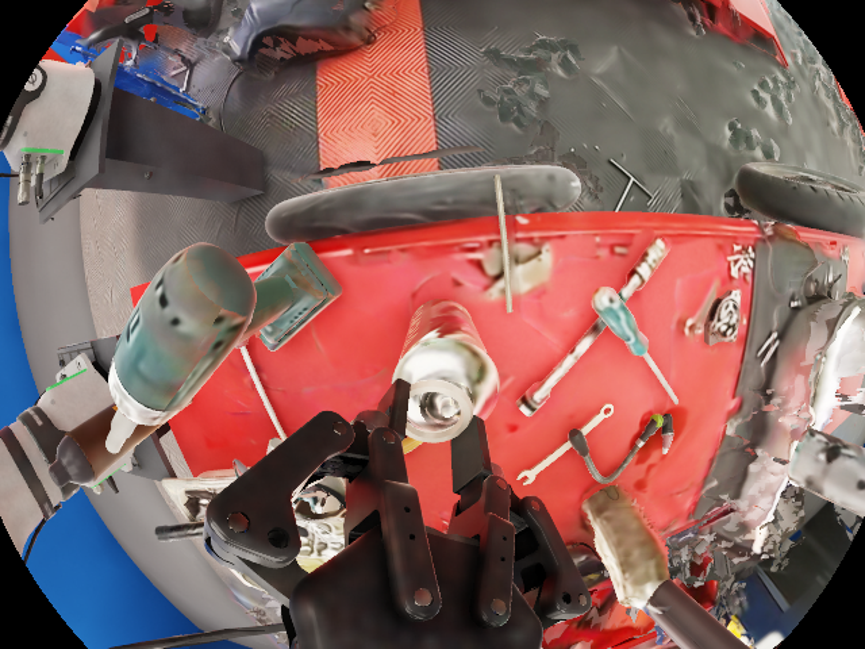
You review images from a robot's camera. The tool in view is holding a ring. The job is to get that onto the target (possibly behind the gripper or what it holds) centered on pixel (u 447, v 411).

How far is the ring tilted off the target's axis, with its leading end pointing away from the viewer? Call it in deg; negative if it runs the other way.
-13

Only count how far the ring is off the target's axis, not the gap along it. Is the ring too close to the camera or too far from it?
Too close

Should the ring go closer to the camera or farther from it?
Farther

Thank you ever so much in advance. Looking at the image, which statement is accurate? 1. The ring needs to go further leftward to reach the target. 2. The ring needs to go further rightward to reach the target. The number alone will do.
2

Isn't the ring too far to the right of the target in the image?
No

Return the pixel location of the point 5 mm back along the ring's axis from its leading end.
[432, 416]

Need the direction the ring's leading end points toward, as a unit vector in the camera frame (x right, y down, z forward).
[0.02, -0.45, 0.89]

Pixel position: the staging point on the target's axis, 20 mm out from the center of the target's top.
[449, 431]

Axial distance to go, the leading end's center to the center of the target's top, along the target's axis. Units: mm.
6 mm

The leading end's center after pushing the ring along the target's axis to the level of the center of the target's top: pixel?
[432, 404]

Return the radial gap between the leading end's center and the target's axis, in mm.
9
